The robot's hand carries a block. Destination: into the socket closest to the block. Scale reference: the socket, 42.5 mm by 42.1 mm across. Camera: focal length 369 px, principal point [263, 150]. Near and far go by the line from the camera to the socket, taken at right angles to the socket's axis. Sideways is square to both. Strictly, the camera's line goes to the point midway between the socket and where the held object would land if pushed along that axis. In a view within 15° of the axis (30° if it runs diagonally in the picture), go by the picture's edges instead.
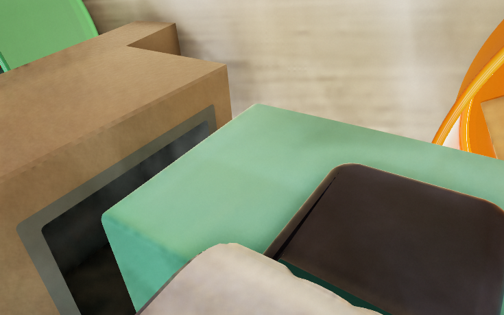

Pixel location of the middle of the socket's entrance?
[159, 237]
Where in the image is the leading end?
[202, 223]
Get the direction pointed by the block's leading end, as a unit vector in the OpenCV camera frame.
[-0.83, -0.26, 0.50]
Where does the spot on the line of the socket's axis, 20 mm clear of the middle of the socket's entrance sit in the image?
[227, 273]
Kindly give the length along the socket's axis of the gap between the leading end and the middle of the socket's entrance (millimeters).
14.1
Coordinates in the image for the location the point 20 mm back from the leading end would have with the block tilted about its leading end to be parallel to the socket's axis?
[289, 263]
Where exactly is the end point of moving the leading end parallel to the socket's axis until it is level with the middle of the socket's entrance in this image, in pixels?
[154, 200]
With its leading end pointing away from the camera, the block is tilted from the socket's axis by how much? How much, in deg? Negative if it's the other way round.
1
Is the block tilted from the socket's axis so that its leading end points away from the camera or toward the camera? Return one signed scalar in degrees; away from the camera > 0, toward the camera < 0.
1
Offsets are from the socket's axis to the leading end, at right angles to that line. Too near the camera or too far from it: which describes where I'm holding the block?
Too near the camera.
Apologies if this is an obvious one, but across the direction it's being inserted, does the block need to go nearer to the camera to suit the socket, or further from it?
further
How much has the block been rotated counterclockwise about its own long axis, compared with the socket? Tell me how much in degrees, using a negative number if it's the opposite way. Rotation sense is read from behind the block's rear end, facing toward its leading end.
1
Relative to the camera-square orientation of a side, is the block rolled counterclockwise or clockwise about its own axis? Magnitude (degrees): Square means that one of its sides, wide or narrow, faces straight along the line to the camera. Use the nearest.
35 degrees clockwise
